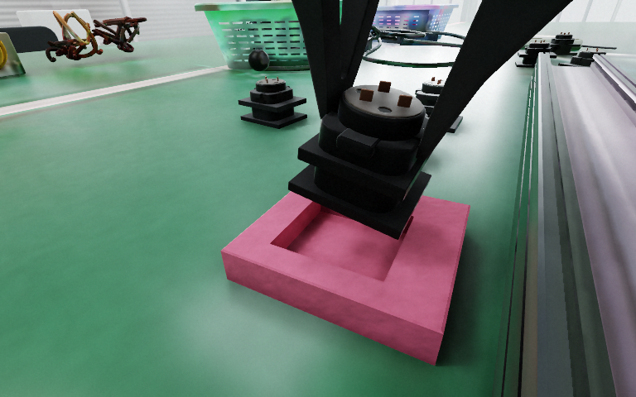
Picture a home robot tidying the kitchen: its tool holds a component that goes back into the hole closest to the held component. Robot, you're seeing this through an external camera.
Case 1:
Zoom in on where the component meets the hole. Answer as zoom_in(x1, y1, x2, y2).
zoom_in(200, 20, 540, 360)
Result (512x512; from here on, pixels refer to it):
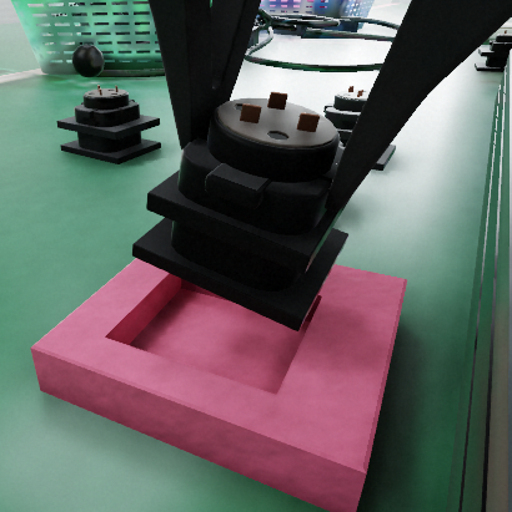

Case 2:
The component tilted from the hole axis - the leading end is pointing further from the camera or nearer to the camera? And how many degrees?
further, 7 deg

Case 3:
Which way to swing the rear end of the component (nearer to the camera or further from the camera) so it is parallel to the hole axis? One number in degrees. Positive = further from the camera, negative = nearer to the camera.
7

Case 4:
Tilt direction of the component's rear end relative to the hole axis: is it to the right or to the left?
right

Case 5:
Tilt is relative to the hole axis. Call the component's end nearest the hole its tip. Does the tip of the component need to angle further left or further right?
Further right

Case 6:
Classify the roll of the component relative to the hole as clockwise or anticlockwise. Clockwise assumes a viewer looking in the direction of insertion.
clockwise

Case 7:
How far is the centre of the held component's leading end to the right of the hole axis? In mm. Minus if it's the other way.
6

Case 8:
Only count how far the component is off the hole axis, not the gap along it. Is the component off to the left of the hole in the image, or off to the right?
It's off to the right.
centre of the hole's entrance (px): (219, 315)

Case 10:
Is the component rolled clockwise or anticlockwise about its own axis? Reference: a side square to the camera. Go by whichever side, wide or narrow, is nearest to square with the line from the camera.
clockwise

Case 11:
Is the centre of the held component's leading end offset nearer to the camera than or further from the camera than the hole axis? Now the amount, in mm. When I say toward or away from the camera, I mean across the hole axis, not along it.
further, 6 mm

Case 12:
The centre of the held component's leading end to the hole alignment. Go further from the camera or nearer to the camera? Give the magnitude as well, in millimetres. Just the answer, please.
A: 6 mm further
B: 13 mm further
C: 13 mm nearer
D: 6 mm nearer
D
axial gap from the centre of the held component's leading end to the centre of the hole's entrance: 17 mm
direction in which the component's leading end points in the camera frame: [-0.11, 0.77, 0.63]
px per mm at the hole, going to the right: 3.7
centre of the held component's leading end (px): (244, 250)
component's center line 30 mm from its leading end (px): (270, 144)
